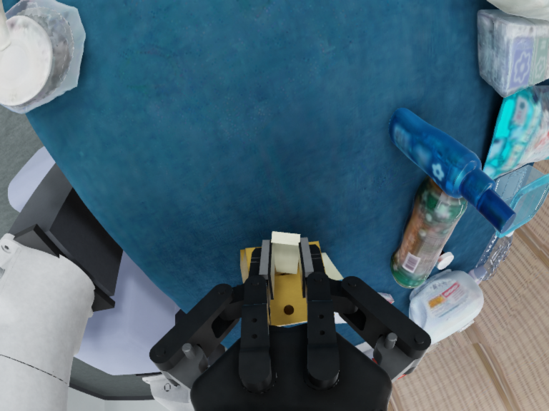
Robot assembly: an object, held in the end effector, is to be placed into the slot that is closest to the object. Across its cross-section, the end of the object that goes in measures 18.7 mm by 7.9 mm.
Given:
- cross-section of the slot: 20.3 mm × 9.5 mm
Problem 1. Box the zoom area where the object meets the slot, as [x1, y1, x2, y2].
[240, 200, 340, 300]
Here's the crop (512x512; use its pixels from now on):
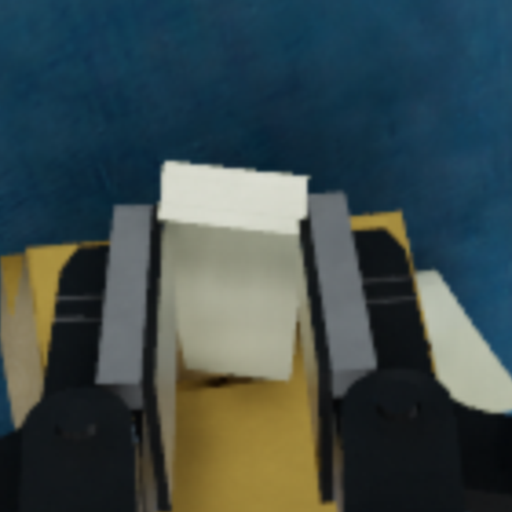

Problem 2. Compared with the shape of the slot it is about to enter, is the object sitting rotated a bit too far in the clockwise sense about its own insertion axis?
Yes

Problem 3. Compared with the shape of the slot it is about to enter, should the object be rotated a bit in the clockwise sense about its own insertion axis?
No

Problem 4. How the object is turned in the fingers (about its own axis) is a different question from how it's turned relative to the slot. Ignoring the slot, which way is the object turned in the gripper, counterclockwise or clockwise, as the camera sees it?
It's turned clockwise in the gripper.

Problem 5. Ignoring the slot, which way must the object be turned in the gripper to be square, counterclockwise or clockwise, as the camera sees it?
It must be turned counterclockwise in the gripper.

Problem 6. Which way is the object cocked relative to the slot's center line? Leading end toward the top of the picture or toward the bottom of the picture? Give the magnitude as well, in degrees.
0°

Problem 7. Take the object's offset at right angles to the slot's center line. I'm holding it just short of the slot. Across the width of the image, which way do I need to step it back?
To the left.

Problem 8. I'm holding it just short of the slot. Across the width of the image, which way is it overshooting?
To the right.

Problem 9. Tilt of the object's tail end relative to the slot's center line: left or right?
left

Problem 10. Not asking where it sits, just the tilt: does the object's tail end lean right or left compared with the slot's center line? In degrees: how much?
left, 13°
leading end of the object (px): (240, 354)
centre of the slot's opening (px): (214, 362)
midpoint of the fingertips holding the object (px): (235, 285)
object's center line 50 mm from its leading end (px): (236, 263)
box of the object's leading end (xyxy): [185, 327, 294, 381]
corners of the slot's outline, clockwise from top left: (155, 343), (263, 331), (272, 380), (163, 393)
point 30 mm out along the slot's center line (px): (249, 316)
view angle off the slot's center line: 18°
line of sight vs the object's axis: 15°
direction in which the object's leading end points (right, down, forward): [0.06, 0.48, 0.87]
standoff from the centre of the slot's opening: 5.4 mm
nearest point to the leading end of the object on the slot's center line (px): (219, 354)
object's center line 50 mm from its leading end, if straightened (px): (311, 266)
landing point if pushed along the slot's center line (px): (234, 361)
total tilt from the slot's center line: 13°
